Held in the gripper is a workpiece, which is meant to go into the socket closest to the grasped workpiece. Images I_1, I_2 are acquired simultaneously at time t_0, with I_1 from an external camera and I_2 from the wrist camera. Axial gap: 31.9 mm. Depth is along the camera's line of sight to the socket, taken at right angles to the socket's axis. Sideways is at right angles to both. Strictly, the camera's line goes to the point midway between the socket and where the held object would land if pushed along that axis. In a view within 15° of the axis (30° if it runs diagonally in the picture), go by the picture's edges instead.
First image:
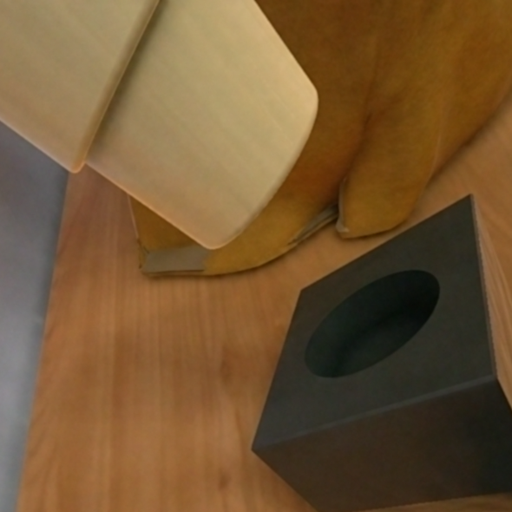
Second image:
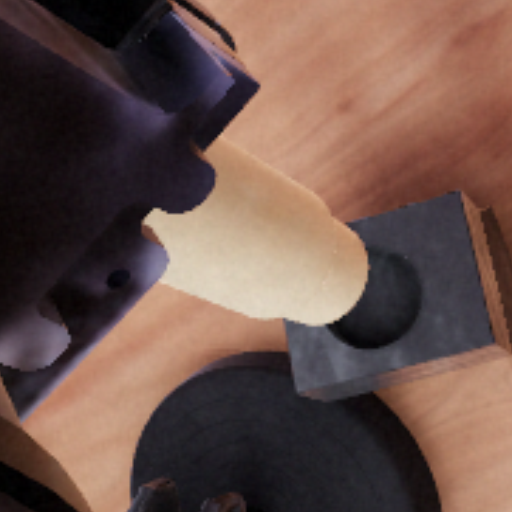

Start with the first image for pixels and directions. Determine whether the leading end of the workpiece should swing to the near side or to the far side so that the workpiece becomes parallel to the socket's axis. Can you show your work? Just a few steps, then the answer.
If it were straight, the workpiece would be seen about 82° from end-on
It's seen about 75° from end-on
Its tail end leans 82 - 75 = 7° to the near side, so its leading end points to the far side
So: near side
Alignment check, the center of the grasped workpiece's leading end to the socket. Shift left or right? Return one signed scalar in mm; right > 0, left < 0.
1.5
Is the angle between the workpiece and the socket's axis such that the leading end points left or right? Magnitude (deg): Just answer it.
11° right
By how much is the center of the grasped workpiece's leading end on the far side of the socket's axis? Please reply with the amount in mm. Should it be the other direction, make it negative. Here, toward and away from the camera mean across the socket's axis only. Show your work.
The first image: leading end at (257, 177), socket at (365, 322)
The second image: leading end at (323, 275), socket at (370, 297)
Let g be the gap along the axis, d the offset away from the first image's camera, and s the offset to the right in the first image
s ≈ -1.5 mm
In the first image it looks 27.1 mm out along the axis: 0.87 g + 0.49 d = 27.1
In the second image it looks 0.7 mm across the axis (down is positive): -0.91 d + 0.41 s = 0.7
Solving: g = 32.0 mm, d = -1.4 mm
So: -1.4
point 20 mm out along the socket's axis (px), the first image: (308, 235)
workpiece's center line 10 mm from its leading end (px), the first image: (204, 124)
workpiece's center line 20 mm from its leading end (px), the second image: (278, 252)
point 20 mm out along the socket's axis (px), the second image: (347, 284)
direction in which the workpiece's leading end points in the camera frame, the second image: [0.61, 0.45, 0.66]
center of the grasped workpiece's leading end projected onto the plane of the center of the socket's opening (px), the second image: (362, 296)
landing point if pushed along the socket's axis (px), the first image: (360, 330)
